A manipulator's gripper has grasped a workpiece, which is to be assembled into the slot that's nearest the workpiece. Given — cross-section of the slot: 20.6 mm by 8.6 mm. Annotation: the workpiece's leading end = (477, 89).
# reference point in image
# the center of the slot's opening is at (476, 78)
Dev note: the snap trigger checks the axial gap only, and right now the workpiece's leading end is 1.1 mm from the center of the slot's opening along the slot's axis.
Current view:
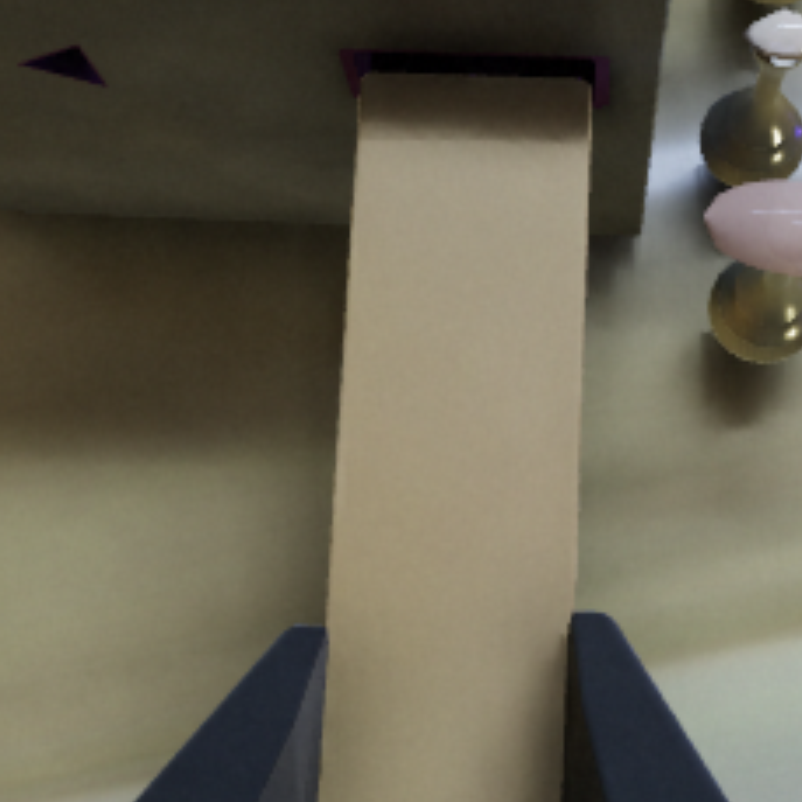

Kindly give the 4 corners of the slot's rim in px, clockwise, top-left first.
(351, 51), (595, 58), (594, 104), (365, 97)
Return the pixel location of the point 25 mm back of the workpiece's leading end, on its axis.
(463, 374)
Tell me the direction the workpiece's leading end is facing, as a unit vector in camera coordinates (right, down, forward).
[0.05, -0.98, 0.19]
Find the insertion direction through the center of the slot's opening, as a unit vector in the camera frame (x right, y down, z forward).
[0.07, -0.96, 0.28]
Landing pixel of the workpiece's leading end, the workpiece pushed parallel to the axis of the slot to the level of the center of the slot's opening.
(478, 77)
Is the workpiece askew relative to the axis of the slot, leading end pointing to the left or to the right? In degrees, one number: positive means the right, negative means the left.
-1
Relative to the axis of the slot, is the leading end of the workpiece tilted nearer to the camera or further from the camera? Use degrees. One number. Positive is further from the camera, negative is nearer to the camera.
-5
